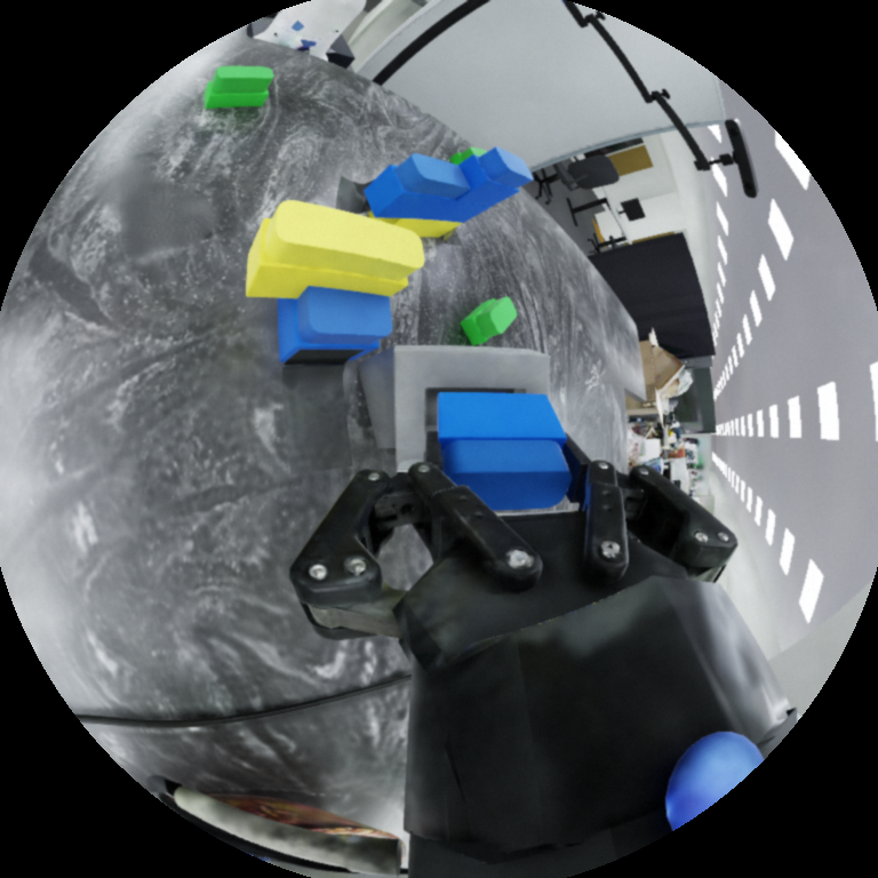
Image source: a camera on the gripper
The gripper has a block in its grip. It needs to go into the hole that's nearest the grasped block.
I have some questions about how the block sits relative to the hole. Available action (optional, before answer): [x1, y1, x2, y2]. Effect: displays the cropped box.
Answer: [380, 340, 610, 570]
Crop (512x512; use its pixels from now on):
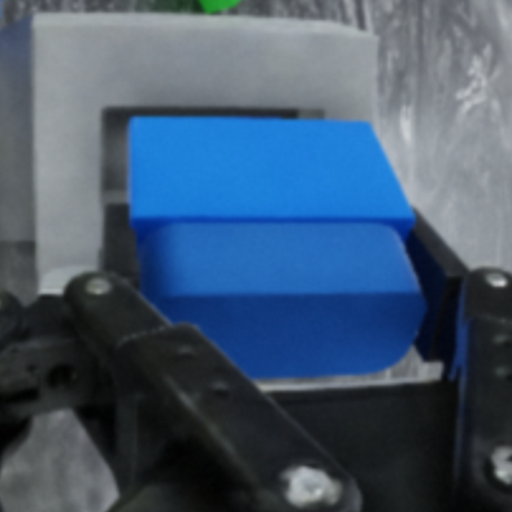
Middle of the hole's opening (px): (214, 162)
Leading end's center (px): (247, 167)
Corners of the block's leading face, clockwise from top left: (129, 115), (371, 121), (348, 212), (127, 211)
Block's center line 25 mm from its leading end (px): (262, 230)
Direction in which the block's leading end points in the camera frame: [-0.01, -0.66, 0.75]
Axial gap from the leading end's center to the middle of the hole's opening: 13.0 mm
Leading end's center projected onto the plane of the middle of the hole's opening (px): (235, 152)
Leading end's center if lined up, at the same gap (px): (224, 178)
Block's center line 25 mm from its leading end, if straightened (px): (275, 200)
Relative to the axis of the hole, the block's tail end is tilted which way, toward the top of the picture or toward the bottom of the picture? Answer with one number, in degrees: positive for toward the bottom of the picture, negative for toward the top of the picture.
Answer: 18
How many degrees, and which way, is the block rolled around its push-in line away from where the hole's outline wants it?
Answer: 2° counterclockwise.
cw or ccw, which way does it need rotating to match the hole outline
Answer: cw
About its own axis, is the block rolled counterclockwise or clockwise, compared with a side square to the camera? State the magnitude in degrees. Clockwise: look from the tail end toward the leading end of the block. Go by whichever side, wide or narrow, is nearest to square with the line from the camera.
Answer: 17 degrees clockwise
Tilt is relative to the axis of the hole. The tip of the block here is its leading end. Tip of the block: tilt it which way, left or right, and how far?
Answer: 5° to the left
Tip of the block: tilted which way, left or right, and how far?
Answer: 5° to the right
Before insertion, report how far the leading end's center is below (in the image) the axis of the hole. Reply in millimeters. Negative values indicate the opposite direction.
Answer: -2.9
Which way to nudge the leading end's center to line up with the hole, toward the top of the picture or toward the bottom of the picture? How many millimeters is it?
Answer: 2.9 mm down
